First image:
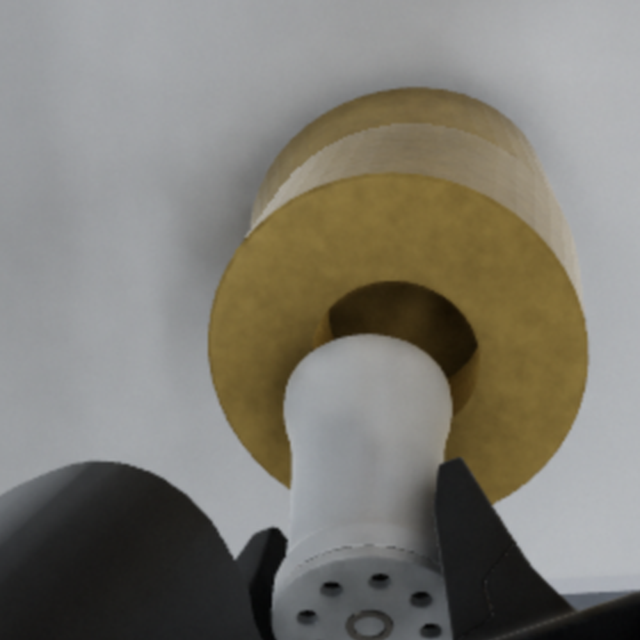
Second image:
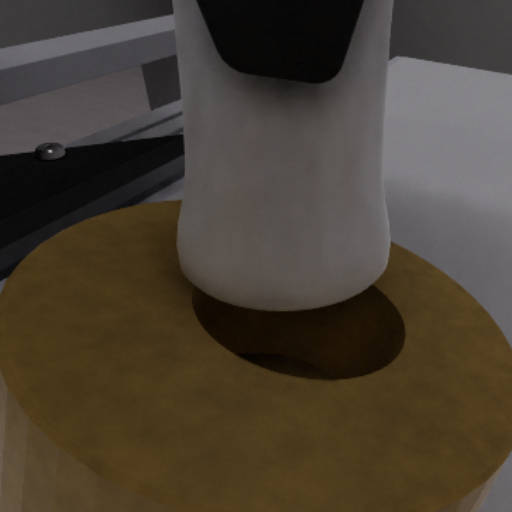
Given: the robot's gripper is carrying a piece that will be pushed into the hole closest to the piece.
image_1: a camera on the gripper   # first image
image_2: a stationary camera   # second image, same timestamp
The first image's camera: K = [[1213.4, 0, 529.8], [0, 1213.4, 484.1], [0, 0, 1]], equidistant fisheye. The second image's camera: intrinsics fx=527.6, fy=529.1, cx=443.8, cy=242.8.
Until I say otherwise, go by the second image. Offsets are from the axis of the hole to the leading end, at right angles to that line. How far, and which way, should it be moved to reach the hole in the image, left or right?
4 mm right
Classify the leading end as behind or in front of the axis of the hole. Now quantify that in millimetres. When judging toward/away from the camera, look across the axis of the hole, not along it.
behind, 6 mm
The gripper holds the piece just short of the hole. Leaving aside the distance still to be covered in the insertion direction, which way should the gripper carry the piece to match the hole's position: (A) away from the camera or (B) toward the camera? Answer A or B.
B
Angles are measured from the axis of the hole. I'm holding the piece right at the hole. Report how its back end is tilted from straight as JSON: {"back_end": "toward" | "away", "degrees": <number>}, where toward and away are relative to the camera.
{"back_end": "toward", "degrees": 3}
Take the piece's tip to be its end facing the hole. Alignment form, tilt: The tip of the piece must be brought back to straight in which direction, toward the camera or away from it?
The tip must be brought back 3° toward the camera.
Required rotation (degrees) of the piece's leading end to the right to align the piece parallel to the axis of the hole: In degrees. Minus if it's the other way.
-14
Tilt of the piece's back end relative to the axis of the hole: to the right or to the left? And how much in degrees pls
left, 14°
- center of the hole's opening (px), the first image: (395, 360)
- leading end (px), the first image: (367, 398)
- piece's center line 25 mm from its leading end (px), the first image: (368, 489)
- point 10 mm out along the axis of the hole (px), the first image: (389, 383)
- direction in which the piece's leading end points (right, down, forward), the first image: [-0.10, -0.66, 0.74]
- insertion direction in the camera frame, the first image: [0.00, -0.49, 0.87]
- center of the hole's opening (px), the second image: (306, 307)
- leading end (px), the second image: (289, 258)
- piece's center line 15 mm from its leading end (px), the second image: (288, 166)
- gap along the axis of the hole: 4 mm
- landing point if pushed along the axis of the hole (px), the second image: (283, 278)
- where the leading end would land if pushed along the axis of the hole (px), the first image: (370, 389)
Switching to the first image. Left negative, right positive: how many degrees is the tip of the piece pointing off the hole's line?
-9°
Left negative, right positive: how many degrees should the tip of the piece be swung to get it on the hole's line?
9°
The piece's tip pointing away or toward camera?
toward
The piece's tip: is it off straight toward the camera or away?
Toward, by 11°.
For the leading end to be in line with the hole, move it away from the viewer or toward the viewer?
toward
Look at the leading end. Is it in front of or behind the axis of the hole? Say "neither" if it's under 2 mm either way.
behind
